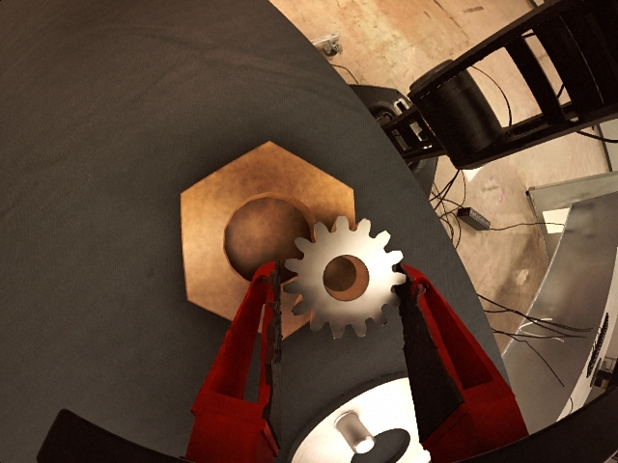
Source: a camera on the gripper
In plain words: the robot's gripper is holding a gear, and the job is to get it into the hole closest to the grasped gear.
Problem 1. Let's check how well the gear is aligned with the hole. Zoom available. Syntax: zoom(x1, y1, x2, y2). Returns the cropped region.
zoom(140, 150, 430, 440)
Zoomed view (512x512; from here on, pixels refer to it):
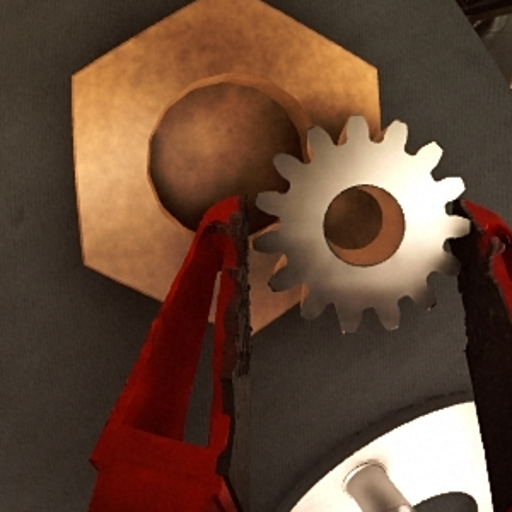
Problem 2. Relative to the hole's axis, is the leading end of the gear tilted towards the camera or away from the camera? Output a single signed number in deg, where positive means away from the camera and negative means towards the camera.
+18
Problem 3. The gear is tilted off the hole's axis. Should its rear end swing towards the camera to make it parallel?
no
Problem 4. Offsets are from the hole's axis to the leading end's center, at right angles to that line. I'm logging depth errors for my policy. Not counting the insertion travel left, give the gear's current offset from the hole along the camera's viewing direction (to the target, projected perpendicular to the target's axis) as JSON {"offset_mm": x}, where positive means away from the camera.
{"offset_mm": 29}
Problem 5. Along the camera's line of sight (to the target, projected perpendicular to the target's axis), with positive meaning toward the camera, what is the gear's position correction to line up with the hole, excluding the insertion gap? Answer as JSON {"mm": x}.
{"mm": 29}
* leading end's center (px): [351, 218]
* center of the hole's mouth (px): [236, 161]
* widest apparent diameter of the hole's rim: 176 px
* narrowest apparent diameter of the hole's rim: 173 px
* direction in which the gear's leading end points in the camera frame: [0.02, 0.11, 0.99]
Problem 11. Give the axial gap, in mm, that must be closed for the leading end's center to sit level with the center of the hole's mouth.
Unclear from nearly end-on: probably 1 to 13 mm. A look from the side would settle it.
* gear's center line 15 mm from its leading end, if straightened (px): [379, 227]
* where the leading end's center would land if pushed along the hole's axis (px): [340, 215]
